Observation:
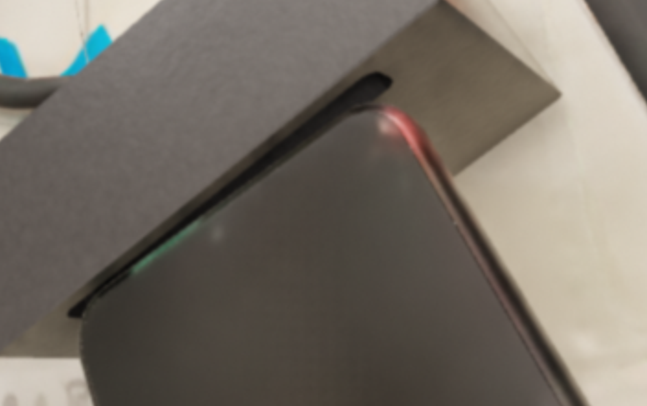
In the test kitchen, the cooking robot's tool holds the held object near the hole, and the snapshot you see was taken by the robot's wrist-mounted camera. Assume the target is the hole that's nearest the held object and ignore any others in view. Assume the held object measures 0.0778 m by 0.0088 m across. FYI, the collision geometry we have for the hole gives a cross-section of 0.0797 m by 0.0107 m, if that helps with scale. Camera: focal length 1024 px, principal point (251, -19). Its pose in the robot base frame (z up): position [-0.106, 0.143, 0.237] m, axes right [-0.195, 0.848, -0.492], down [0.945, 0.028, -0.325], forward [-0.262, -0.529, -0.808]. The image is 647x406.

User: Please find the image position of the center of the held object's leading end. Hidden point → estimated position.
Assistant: (227, 205)

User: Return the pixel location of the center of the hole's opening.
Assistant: (224, 202)

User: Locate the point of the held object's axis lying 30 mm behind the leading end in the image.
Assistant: (290, 352)

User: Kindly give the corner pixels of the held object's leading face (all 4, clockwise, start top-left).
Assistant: (80, 299), (363, 92), (382, 106), (106, 306)

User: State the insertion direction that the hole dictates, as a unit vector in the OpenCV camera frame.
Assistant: [-0.43, -0.71, 0.55]

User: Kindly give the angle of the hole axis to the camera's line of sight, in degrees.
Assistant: 66°

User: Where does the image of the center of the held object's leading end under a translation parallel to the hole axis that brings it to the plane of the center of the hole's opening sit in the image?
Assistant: (222, 195)

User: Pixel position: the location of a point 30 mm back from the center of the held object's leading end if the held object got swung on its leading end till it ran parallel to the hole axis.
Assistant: (301, 352)

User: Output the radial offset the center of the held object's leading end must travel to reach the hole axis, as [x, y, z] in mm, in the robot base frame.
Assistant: [1.1, -1.2, -3.0]

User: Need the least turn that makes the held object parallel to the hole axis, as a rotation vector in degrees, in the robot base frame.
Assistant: [-4, 4, 1]

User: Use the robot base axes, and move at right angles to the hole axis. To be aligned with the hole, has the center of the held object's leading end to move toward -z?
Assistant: yes

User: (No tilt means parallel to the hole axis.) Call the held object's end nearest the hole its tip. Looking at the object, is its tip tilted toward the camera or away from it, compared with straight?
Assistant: away

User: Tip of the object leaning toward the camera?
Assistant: No

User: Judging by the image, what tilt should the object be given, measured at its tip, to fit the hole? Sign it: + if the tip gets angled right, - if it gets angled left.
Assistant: -3°

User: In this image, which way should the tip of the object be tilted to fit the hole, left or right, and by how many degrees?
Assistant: Left, 3 degrees

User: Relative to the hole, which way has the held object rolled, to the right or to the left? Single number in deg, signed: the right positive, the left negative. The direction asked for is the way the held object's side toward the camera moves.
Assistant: 2

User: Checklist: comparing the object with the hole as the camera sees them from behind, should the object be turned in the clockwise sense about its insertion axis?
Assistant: No

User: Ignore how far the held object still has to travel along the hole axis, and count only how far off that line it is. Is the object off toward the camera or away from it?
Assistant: toward

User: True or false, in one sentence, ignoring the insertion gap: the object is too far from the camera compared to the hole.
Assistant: False, it is not too far from the camera.
